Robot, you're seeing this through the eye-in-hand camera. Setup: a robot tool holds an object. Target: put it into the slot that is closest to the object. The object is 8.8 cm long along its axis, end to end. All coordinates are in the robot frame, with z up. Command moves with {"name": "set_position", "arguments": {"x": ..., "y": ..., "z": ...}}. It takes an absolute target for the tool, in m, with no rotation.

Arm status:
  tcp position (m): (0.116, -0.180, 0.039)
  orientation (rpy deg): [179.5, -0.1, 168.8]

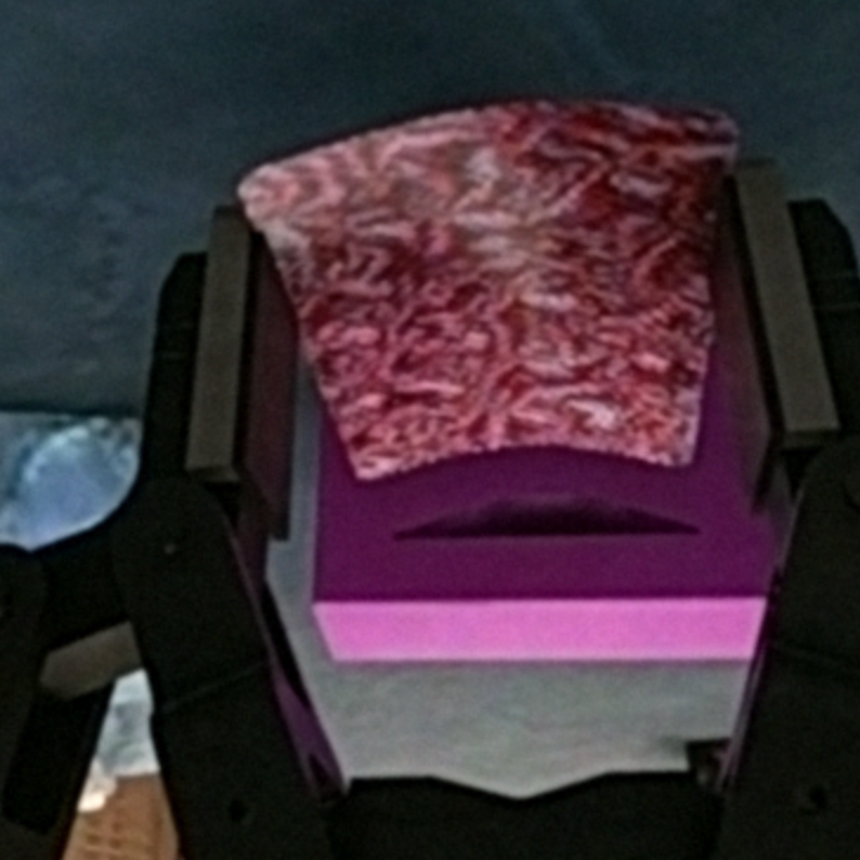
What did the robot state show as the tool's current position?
(0.116, -0.180, 0.039)
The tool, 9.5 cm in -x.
{"name": "set_position", "arguments": {"x": 0.021, "y": -0.180, "z": 0.039}}
